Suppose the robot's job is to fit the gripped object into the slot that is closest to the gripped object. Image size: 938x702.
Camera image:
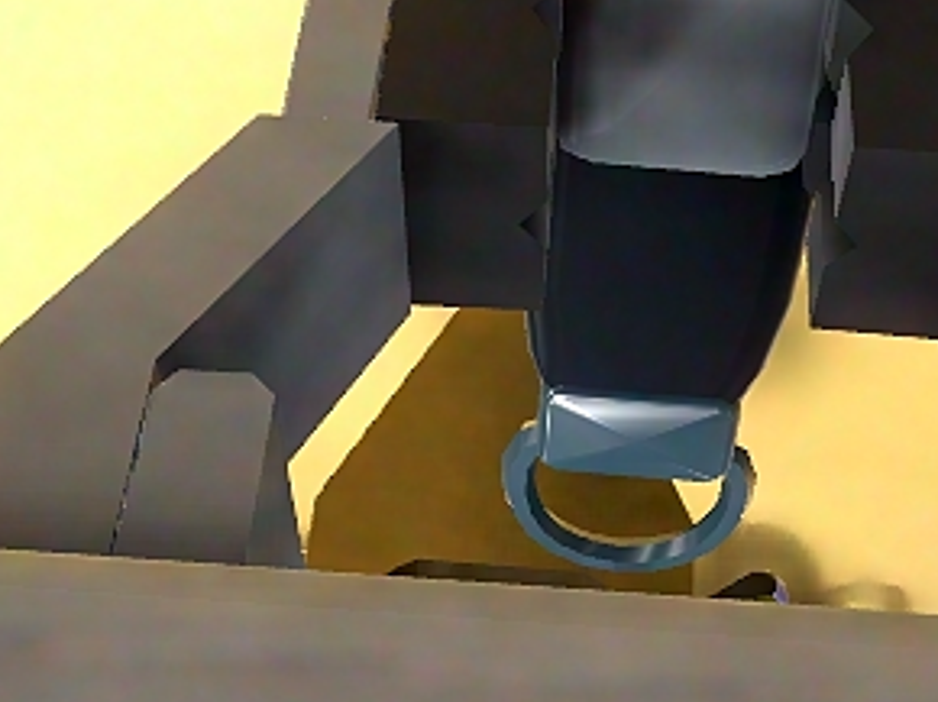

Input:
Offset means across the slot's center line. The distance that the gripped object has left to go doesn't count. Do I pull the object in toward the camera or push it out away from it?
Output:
Pull it in toward the camera, 1 mm.

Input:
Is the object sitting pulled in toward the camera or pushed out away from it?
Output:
Pushed out away from the camera, 1 mm.

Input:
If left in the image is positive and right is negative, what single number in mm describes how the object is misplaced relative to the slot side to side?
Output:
-10 mm

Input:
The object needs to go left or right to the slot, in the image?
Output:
Left

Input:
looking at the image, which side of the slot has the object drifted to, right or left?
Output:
right
